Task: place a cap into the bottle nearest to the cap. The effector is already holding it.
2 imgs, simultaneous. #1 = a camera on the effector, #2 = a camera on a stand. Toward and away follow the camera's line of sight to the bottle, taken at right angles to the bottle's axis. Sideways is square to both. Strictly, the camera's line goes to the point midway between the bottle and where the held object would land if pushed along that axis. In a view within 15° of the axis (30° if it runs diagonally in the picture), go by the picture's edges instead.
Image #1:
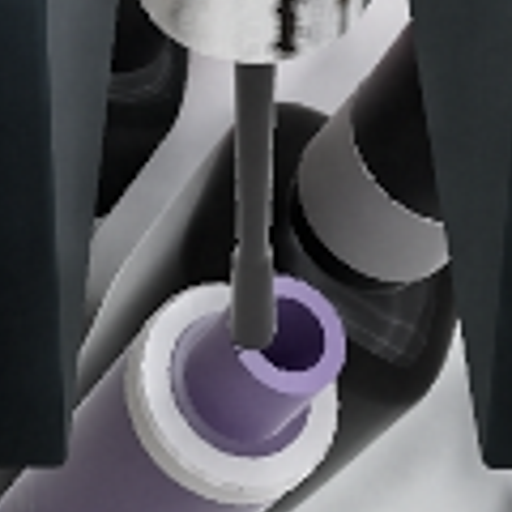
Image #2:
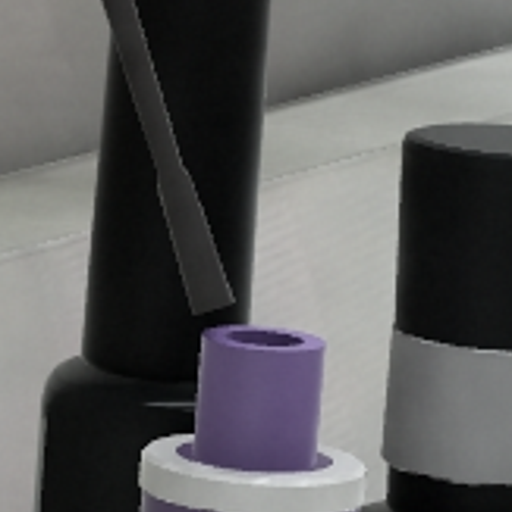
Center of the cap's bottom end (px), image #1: (252, 330)
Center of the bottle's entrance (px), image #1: (288, 334)
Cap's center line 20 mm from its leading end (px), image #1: (253, 199)
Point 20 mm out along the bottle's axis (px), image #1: (389, 230)
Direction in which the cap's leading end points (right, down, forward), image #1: [0.00, 0.68, 0.73]
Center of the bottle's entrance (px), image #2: (264, 338)
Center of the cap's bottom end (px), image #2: (213, 308)
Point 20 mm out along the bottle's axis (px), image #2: (281, 119)
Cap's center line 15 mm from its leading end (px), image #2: (164, 149)
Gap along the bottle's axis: 2.5 mm
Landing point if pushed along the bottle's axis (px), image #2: (211, 336)
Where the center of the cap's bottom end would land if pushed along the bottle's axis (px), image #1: (241, 342)

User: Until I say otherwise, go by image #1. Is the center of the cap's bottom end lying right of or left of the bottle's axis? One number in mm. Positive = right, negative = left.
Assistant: -2.4

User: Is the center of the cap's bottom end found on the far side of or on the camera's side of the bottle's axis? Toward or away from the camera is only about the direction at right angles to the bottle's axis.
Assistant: Camera's side

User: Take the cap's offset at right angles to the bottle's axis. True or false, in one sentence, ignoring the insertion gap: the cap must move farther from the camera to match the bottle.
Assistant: True, it must move farther from the camera.

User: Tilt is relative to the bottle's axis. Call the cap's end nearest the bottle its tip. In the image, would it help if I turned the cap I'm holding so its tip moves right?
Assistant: No

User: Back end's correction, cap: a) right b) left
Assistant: a

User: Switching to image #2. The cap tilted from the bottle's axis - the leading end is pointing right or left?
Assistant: Right

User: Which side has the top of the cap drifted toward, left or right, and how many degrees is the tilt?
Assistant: Left, 22°
